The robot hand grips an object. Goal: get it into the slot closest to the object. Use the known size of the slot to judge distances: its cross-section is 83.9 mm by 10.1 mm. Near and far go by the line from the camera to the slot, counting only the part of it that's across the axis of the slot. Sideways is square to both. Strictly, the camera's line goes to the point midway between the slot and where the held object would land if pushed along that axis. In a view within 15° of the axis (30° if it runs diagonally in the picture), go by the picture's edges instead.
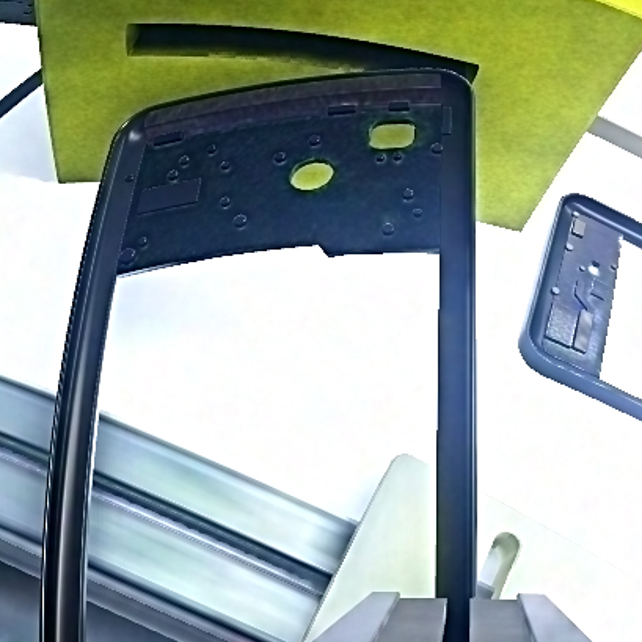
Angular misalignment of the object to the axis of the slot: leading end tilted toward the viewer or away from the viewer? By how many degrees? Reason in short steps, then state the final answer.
If it were straight, the object would be seen about 33° from end-on
It's seen about 43° from end-on
Its tail end leans 43 - 33 = 10° away from the viewer, so its leading end points toward the viewer
Final answer: Toward, 10°
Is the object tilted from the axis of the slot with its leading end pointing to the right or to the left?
Left
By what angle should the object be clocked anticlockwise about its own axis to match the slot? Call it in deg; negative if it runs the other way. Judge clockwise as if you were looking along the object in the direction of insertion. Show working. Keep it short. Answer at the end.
Across its leading end, its midline runs from (142, 116) to (451, 75)
Matched to the slot, that would run from (132, 83) to (444, 109)
So it's rolled about 19° anticlockwise
Final answer: -19
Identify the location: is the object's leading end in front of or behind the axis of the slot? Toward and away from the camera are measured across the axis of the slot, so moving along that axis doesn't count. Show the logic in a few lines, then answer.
Leading end at (290, 87), slot at (301, 48)
Gap along the axis ≈ 16.7 mm
Pushed straight in, it lands at (299, 54)
Its miss has a component of 5.9 px away from the viewer
Scale that way ≈ 3.27 px/mm
Offset = 5.9 / 3.27 = 1.8 mm
Final answer: Behind
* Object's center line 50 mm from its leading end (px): (264, 255)
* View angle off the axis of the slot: 30°
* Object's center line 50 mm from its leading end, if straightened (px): (255, 228)
